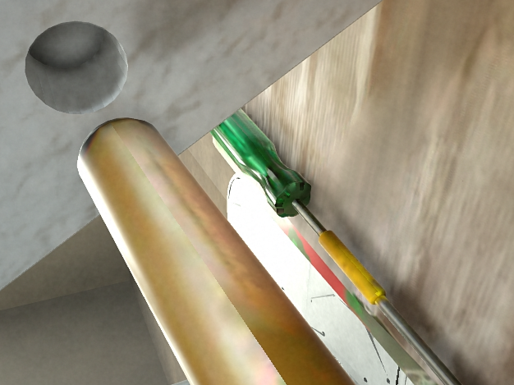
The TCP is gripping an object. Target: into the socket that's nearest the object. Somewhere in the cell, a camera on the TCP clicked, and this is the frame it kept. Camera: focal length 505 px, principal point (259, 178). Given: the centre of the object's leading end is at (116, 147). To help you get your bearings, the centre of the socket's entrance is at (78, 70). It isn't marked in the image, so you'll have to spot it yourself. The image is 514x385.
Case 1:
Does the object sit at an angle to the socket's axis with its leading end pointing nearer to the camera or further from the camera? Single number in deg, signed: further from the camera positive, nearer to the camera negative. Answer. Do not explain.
-10

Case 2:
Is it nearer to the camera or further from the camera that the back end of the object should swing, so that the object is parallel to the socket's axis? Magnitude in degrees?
Nearer, 10°

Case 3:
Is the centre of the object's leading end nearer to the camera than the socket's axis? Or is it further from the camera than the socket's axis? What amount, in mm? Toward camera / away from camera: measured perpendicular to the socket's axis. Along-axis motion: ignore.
Further, 9 mm

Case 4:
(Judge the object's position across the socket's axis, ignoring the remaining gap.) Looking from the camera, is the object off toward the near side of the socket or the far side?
Far side

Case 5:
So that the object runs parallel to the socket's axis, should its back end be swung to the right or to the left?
Left
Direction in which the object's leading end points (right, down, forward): [-0.54, -0.63, 0.55]

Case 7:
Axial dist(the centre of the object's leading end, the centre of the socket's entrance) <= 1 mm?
No
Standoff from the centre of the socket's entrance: 27 mm
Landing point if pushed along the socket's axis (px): (95, 97)
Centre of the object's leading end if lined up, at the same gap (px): (98, 118)
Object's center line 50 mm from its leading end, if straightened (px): (181, 301)
